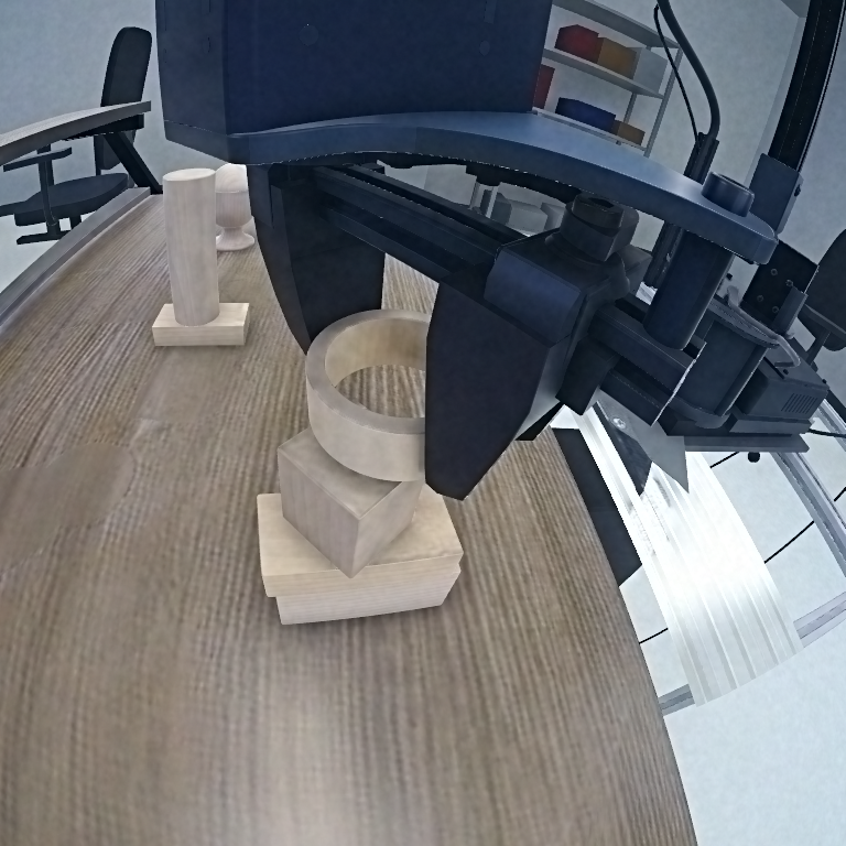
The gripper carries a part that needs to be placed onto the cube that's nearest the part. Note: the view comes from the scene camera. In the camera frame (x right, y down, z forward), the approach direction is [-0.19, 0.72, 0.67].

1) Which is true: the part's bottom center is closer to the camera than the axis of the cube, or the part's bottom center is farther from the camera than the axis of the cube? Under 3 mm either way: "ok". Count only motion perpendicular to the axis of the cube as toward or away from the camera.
Farther
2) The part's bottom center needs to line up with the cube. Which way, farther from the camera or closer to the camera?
Closer
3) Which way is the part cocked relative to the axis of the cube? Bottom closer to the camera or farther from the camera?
Farther
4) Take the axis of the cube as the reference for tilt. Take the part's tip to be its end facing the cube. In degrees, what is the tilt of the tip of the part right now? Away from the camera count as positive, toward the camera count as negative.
+4°
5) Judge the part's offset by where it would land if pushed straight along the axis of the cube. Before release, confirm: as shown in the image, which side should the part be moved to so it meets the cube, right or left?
Left
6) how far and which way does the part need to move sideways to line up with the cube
8.0 mm left
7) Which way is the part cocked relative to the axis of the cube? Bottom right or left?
Right
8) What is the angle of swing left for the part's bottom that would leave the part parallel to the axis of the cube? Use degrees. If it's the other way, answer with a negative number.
3
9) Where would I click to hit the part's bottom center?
(395, 409)
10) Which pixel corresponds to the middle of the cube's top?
(356, 450)
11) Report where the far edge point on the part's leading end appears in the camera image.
(402, 355)
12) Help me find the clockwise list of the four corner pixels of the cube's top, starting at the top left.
(273, 445), (354, 396), (436, 455), (358, 520)
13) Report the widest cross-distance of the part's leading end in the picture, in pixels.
173
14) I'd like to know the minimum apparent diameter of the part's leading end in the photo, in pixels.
125
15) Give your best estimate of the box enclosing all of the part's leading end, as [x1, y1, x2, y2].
[309, 355, 480, 481]
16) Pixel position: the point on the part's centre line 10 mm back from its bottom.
(399, 378)
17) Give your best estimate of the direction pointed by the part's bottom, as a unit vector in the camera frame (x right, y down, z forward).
[-0.13, 0.68, 0.72]
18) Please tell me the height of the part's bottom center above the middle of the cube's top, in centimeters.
1.22
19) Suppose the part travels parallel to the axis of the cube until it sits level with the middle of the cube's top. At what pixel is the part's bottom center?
(388, 445)
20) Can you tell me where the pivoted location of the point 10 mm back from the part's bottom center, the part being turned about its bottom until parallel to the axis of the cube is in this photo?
(402, 376)
